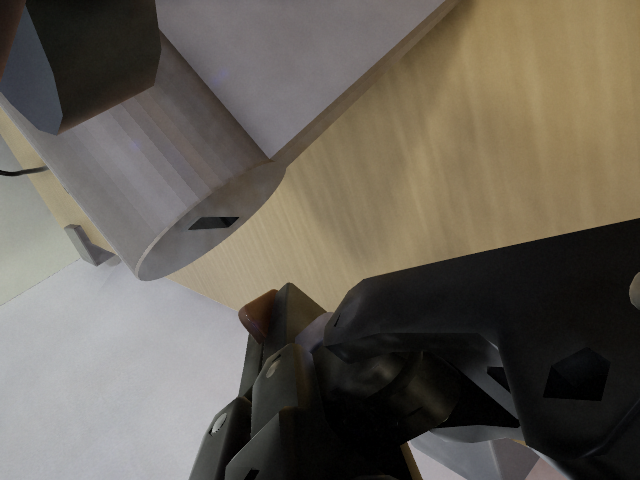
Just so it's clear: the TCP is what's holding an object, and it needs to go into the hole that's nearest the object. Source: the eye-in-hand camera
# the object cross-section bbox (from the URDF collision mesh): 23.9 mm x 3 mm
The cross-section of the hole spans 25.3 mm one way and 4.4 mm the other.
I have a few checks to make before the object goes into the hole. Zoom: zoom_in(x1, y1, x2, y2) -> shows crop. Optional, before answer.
zoom_in(80, 170, 270, 360)
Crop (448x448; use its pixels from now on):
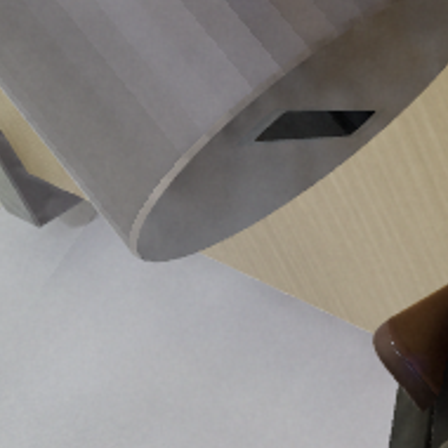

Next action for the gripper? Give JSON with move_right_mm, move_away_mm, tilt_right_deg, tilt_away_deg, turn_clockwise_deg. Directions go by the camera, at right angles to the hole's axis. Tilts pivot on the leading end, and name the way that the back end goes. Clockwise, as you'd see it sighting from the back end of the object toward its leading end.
{"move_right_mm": 4.0, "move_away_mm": -0.8, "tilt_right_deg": -1, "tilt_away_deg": 0, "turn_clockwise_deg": 7}
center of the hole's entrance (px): [320, 124]
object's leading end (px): [415, 303]
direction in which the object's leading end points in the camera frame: [-0.65, -0.75, 0.09]
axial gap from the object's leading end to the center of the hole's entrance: 20.5 mm
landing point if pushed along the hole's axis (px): [290, 150]
